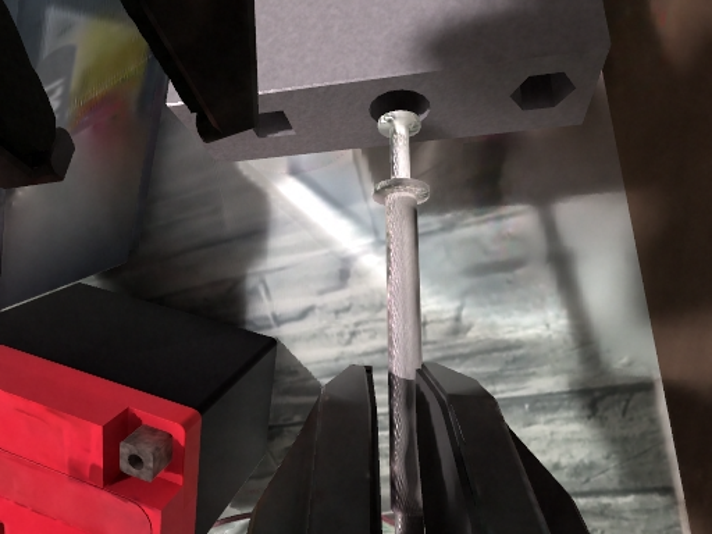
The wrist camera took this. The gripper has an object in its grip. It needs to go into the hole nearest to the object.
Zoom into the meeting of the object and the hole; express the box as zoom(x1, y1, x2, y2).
zoom(310, 90, 570, 350)
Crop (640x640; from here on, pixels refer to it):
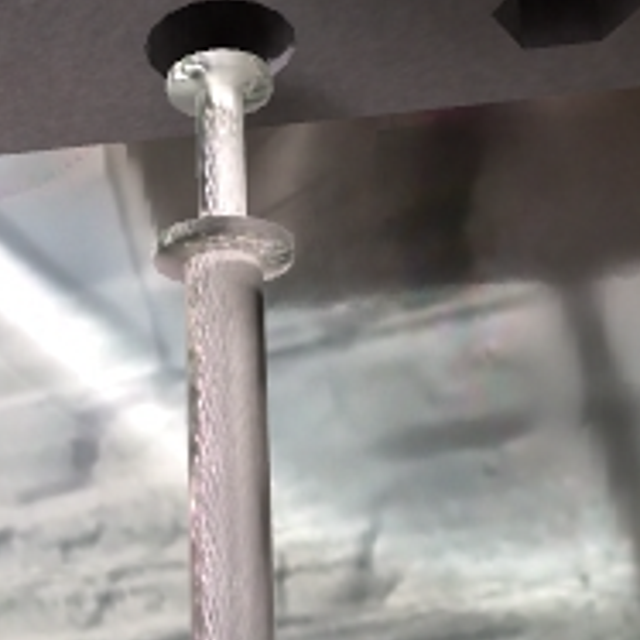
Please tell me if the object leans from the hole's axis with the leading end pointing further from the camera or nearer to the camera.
nearer
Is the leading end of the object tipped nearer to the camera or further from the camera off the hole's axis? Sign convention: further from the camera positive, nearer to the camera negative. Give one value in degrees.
-4
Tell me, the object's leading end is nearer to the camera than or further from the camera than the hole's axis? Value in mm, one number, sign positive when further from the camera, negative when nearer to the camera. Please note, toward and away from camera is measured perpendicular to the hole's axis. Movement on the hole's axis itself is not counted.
3
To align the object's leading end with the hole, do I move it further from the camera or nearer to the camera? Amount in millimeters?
nearer, 3 mm
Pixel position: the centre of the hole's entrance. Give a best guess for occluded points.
(220, 47)
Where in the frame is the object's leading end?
(219, 78)
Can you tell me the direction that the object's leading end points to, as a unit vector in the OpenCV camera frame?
[0.00, -0.96, 0.26]
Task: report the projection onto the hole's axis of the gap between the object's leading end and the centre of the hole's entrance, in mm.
1 mm
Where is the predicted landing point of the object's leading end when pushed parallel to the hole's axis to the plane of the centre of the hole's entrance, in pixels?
(219, 68)
